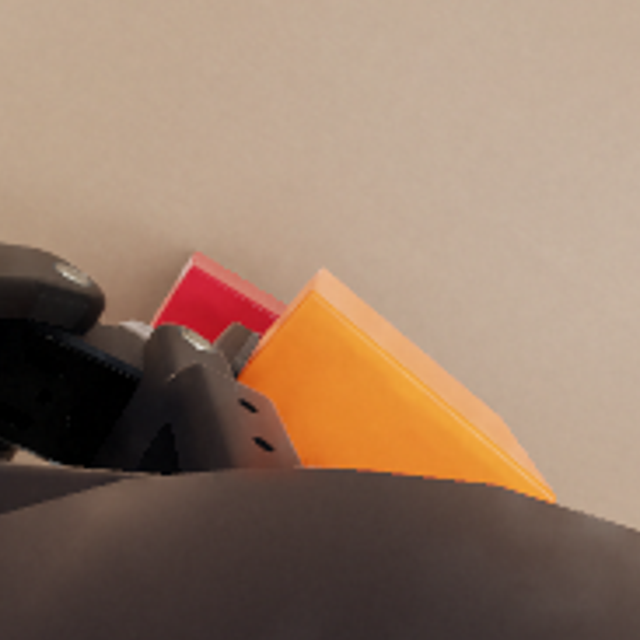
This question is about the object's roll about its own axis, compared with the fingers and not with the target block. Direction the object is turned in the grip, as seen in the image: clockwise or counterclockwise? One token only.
clockwise
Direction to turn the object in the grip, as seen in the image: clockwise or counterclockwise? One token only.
counterclockwise
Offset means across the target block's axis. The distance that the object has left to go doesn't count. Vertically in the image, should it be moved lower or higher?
Higher
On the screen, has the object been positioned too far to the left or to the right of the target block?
It has been positioned too far to the right.
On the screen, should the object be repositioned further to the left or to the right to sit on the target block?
It should be repositioned further to the left.
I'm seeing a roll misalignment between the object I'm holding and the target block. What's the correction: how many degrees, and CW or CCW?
8° CCW
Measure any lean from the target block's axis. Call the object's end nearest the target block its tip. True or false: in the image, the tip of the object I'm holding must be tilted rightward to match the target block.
False
